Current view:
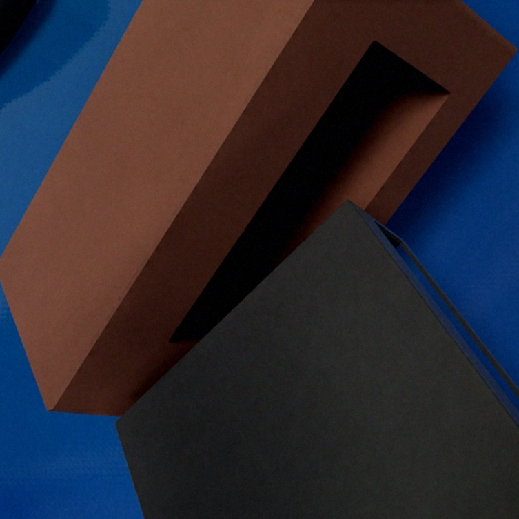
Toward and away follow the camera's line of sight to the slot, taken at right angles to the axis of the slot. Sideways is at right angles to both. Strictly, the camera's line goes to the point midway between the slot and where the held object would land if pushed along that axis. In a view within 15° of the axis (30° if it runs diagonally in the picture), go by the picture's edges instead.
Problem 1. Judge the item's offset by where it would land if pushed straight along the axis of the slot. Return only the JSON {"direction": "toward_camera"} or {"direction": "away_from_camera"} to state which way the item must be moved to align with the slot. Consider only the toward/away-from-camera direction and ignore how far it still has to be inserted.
{"direction": "toward_camera"}

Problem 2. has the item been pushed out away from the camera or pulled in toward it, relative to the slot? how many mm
pushed out away from the camera, 6.9 mm

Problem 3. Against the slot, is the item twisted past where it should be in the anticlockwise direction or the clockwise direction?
clockwise

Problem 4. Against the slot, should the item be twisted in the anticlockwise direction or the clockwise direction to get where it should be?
anticlockwise

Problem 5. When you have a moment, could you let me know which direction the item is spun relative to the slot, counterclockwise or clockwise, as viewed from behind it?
Clockwise

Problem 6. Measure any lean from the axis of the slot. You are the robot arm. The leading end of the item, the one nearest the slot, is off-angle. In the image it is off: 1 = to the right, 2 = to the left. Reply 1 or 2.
1

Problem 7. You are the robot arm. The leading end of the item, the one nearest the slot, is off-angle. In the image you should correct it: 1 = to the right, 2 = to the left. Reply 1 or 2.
2

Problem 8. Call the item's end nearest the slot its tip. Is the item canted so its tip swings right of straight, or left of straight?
Right

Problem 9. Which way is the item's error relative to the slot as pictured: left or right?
Left
